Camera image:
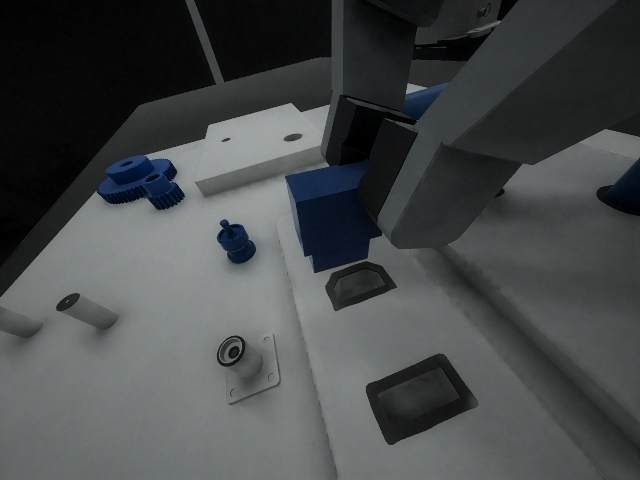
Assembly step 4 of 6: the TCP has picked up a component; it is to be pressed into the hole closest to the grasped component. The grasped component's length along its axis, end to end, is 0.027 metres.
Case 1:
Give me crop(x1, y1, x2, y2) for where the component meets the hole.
crop(250, 120, 450, 320)
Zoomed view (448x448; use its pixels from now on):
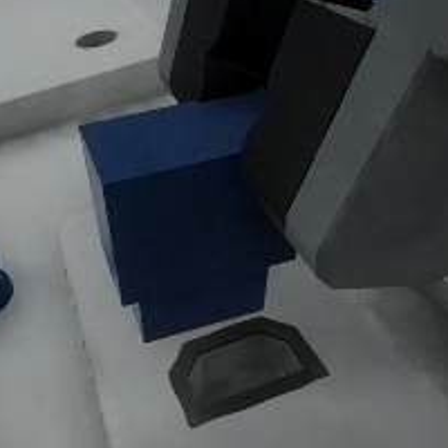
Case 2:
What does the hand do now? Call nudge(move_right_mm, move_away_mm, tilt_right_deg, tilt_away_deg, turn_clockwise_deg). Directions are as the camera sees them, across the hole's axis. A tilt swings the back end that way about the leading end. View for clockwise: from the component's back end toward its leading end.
nudge(5.9, 1.8, -5, -2, 0)
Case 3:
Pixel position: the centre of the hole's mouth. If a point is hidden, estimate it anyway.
[240, 363]
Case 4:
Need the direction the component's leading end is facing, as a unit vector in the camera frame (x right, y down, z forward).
[0.07, 0.72, 0.69]
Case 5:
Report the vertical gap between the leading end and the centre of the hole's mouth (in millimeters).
19 mm
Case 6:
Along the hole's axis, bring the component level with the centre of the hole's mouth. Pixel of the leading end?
[206, 375]
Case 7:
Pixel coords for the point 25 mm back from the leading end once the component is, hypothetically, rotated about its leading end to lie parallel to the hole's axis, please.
[170, 151]
